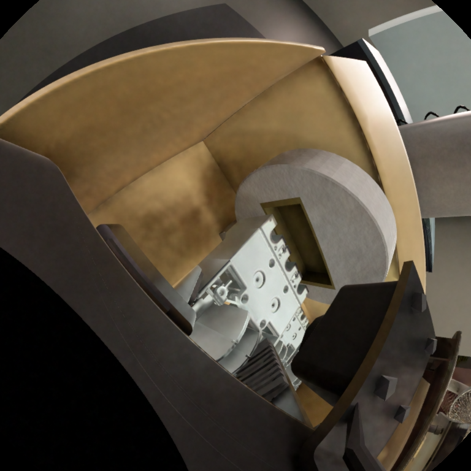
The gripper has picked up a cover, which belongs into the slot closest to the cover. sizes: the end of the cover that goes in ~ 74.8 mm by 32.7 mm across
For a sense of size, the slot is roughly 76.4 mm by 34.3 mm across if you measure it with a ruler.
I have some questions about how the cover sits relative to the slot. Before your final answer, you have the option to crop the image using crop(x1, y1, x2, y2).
crop(180, 200, 410, 430)
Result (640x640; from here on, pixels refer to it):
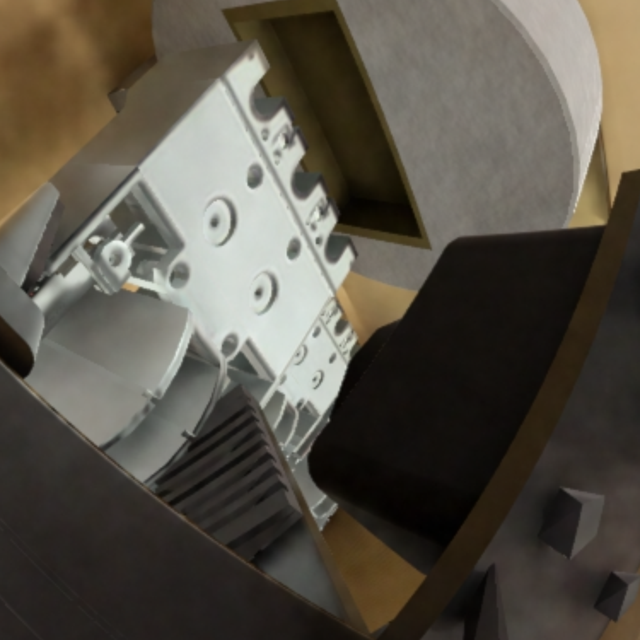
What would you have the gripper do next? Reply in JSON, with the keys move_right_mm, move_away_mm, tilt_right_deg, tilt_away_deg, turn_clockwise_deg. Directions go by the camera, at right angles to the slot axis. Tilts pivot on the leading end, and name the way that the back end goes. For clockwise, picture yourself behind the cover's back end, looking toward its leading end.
{"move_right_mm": 10.6, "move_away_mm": -10.8, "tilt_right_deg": -3, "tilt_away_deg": 5, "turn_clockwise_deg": 0}
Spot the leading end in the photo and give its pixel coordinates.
[267, 159]
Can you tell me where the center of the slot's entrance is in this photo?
[335, 135]
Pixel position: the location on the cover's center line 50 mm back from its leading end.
[162, 292]
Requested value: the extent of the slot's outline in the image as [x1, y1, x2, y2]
[233, 10, 423, 239]
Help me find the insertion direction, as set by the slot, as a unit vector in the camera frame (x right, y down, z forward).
[0.66, -0.60, 0.45]
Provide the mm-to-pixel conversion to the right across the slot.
3.6
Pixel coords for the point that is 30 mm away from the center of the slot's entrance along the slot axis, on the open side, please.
[274, 211]
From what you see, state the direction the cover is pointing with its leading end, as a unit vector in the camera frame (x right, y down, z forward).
[0.60, -0.59, 0.54]
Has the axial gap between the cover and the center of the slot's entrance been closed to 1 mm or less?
No
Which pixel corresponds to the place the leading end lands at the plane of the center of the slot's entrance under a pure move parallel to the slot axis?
[292, 129]
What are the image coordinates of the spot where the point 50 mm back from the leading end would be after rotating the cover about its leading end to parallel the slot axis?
[149, 289]
